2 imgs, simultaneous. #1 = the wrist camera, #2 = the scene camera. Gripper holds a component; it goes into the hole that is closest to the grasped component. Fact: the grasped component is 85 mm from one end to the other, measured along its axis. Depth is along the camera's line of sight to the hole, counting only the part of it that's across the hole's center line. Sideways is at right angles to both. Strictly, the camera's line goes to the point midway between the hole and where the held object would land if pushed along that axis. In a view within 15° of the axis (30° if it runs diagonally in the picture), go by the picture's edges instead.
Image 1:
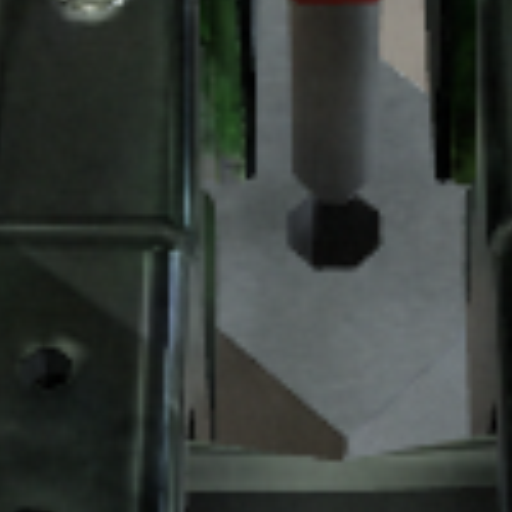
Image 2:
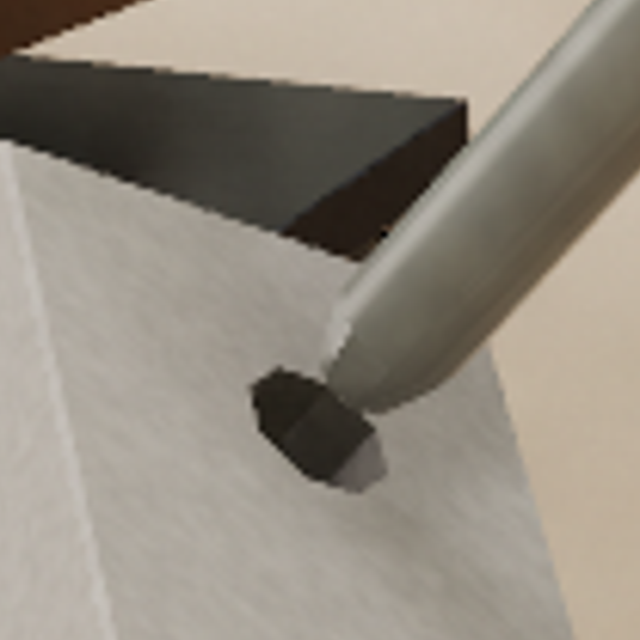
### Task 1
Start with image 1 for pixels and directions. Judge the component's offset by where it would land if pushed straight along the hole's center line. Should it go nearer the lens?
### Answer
Yes

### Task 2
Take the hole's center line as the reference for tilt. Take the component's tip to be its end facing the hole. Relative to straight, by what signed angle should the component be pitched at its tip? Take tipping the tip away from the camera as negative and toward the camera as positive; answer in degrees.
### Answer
-2°

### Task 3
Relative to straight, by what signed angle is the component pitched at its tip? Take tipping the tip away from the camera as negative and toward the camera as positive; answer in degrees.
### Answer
+2°

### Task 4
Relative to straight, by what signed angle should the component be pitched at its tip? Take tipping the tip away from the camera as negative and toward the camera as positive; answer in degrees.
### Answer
-2°
